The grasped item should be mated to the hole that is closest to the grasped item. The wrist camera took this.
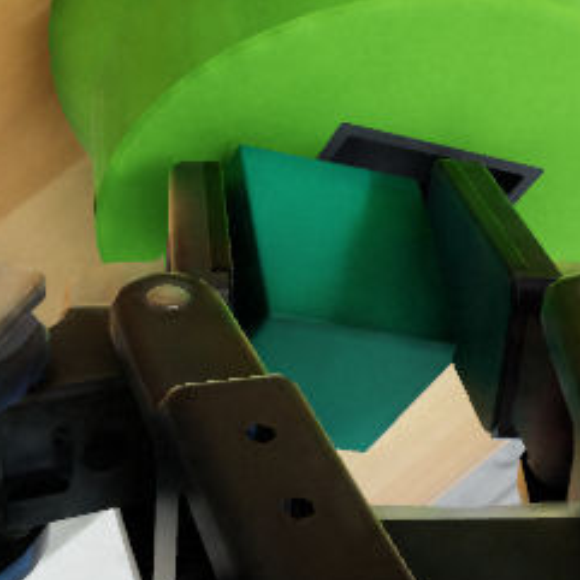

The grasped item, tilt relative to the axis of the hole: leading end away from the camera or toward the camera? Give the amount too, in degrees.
Away, 0.1°
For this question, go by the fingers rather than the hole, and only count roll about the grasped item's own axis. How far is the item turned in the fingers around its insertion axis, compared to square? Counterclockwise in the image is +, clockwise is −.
-18.2°
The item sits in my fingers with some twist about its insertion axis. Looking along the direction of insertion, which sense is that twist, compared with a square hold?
Clockwise
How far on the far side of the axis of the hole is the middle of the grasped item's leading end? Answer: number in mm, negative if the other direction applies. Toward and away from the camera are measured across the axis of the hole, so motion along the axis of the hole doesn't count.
-6.2
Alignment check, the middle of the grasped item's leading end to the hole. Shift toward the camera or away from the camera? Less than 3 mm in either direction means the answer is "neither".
Away
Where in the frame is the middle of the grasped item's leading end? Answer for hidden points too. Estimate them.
(287, 221)
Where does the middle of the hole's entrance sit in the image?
(388, 218)
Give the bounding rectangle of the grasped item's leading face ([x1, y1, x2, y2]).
[164, 141, 417, 290]
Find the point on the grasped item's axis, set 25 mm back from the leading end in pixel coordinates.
(316, 364)
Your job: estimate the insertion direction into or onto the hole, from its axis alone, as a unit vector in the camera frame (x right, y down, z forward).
[-0.06, -0.71, 0.70]
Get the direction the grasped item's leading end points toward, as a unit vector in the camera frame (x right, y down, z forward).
[-0.08, -0.70, 0.70]
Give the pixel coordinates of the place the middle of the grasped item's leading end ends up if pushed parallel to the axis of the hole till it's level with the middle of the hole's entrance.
(286, 213)
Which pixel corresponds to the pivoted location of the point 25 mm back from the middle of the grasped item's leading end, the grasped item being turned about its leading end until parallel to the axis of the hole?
(313, 365)
